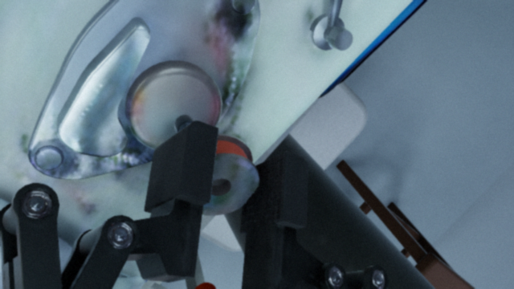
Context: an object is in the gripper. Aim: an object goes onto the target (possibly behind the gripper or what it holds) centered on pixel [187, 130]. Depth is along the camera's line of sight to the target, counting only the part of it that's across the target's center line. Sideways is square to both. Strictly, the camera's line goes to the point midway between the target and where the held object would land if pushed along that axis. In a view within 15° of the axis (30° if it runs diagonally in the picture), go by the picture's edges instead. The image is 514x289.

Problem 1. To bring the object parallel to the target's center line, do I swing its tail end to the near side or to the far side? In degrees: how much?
8 degrees to the near side
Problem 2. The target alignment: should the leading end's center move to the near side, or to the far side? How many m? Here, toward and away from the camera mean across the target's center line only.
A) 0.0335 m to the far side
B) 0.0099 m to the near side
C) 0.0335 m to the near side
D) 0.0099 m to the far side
B
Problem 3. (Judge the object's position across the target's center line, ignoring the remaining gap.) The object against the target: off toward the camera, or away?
away
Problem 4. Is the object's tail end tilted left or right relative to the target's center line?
Left
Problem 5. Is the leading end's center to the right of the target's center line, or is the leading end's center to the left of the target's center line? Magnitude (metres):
0.0016 m right
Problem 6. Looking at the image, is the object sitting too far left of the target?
No
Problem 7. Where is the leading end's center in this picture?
(213, 164)
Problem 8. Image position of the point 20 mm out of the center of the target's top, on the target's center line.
(207, 167)
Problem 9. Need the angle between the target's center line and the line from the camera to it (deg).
29
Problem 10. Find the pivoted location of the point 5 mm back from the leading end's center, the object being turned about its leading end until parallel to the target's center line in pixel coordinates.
(218, 173)
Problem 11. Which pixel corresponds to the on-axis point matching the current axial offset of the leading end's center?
(192, 139)
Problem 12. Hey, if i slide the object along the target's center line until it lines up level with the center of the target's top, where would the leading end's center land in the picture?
(208, 155)
